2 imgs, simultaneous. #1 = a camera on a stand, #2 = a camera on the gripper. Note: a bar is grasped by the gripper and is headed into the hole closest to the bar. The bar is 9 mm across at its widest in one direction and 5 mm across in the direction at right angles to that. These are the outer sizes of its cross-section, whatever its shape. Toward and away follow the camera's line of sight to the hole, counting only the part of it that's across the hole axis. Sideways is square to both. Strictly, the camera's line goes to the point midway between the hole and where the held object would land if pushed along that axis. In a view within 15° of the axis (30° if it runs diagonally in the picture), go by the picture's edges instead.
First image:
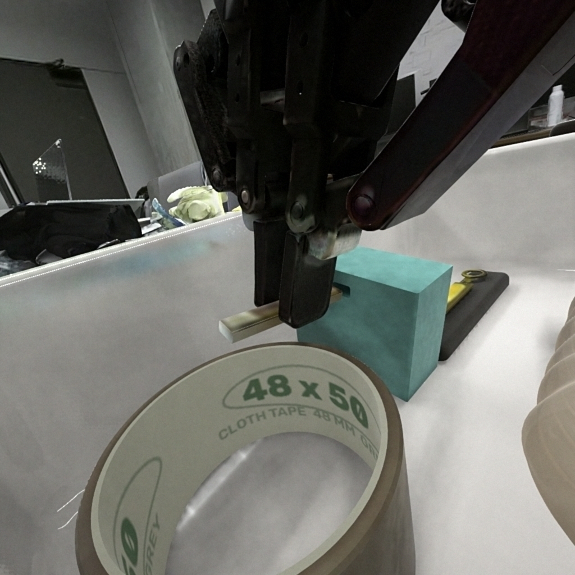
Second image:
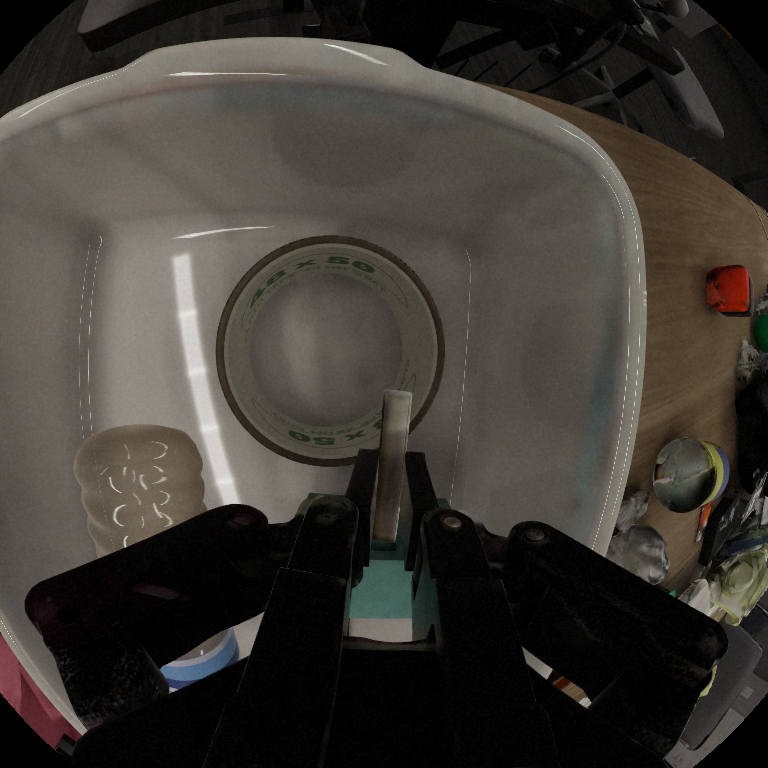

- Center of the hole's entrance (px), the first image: (341, 289)
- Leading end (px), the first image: (334, 291)
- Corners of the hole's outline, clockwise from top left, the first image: (332, 281), (350, 286), (350, 298), (333, 292)
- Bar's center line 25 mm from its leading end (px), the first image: (296, 305)
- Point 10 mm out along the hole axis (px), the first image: (328, 298)
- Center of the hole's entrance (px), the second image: (384, 546)
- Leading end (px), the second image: (384, 537)
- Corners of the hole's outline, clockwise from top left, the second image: (370, 542), (396, 542), (397, 551), (371, 550)
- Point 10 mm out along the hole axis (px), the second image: (385, 525)
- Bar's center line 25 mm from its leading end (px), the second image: (389, 484)
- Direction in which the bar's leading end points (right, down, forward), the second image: [-0.07, 0.96, 0.26]
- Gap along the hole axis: 5.5 mm
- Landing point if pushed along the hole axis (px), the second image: (383, 548)
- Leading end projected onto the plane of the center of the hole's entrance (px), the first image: (342, 287)

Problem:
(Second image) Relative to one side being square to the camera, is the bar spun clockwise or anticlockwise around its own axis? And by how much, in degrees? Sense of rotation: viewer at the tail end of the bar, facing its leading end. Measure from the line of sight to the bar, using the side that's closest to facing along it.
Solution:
Clockwise, 4 degrees

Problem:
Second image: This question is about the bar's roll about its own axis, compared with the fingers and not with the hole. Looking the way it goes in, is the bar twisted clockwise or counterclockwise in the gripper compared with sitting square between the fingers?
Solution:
It's twisted clockwise in the gripper.

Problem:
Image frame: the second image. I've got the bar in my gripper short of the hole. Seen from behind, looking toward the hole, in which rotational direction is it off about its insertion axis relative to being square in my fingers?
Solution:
Clockwise

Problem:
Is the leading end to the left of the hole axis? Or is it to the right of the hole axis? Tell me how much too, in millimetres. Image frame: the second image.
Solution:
Left, 0.2 mm

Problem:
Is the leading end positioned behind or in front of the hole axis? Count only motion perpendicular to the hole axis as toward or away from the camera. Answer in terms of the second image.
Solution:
In front

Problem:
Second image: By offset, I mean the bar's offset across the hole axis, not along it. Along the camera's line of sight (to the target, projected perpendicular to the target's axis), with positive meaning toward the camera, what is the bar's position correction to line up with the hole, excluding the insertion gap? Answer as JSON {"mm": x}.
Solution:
{"mm": -1.6}

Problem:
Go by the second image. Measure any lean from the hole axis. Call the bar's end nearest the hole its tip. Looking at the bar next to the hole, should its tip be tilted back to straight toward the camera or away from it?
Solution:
Its tip should be tilted back toward the camera.

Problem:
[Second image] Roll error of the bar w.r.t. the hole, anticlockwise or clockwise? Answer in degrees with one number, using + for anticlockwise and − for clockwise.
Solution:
-11

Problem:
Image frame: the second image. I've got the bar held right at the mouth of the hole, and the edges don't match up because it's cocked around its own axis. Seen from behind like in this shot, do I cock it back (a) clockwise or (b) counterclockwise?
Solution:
b
